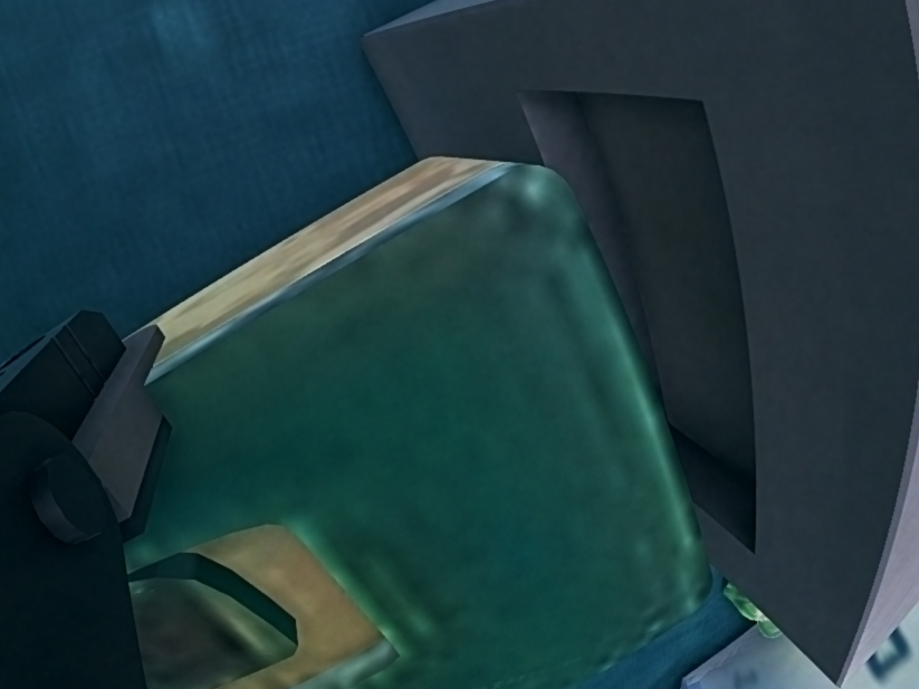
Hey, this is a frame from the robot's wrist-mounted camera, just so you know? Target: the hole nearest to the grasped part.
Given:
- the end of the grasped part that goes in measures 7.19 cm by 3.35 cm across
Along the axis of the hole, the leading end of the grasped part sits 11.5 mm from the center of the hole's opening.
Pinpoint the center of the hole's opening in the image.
x=662, y=337

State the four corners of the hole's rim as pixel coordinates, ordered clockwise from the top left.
x=514, y=89, x=702, y=100, x=755, y=554, x=631, y=450

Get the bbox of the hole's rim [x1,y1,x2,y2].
[514, 89, 755, 554]

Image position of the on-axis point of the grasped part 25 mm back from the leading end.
x=452, y=475

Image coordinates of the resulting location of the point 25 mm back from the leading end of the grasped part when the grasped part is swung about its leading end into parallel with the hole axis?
x=453, y=477

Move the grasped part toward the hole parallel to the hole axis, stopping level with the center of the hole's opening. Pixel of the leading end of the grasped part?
x=660, y=333

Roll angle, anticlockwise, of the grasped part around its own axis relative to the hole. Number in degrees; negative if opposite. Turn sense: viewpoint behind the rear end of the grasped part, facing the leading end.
8

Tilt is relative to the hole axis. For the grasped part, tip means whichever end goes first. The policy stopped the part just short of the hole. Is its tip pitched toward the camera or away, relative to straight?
Its tip is pitched toward the camera.

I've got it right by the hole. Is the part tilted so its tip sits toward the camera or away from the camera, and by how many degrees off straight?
Tip toward the camera, 6°

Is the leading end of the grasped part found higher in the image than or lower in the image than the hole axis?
Higher

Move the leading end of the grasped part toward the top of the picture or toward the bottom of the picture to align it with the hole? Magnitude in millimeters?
1 mm down
